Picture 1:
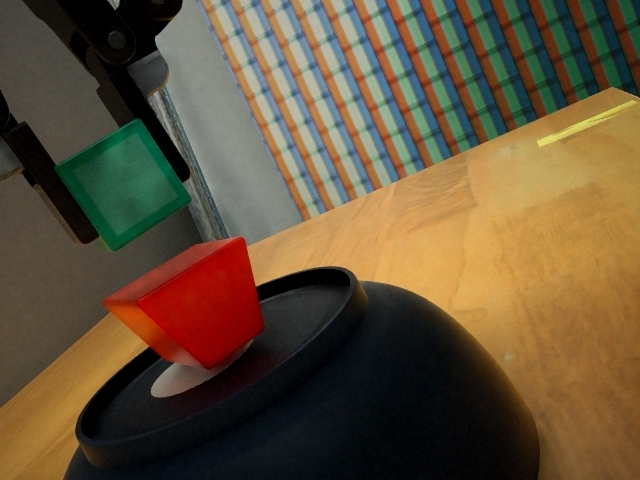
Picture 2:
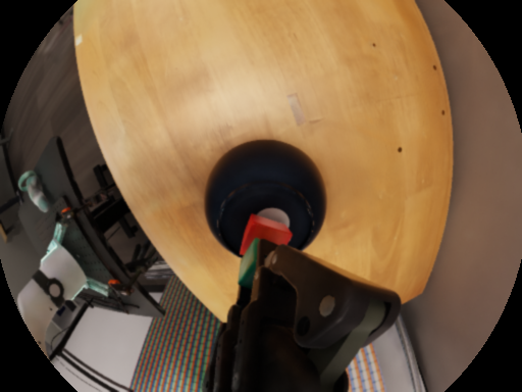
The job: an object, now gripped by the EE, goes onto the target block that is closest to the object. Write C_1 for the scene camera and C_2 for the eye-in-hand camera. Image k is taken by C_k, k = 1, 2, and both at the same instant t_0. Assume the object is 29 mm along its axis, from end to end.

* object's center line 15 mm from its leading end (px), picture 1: [118, 186]
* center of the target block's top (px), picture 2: [265, 245]
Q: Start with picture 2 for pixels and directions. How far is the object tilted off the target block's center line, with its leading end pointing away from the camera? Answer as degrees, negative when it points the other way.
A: +4
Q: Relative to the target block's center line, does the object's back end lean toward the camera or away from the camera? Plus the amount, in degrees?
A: 4 degrees toward
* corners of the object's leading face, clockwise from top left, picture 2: [255, 236], [284, 249], [267, 271], [239, 260]
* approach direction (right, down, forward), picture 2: [0.02, -0.41, 0.91]
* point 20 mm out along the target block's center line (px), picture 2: [265, 260]
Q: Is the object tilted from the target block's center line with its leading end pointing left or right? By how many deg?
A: 2 degrees left
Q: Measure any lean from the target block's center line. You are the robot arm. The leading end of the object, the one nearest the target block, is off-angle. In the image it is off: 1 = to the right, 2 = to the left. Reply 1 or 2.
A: 2
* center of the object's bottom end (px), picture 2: [261, 255]
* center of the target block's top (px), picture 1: [170, 268]
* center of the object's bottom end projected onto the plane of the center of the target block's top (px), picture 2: [261, 243]
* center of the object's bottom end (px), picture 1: [146, 227]
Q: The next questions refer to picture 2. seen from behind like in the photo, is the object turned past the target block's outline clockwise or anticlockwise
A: clockwise
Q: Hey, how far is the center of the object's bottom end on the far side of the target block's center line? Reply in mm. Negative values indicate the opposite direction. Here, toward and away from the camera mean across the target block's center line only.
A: -2.4
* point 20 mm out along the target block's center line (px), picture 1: [139, 214]
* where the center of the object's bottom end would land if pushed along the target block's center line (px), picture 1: [170, 270]
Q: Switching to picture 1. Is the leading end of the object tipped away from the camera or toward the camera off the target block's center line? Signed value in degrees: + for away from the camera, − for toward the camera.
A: +1
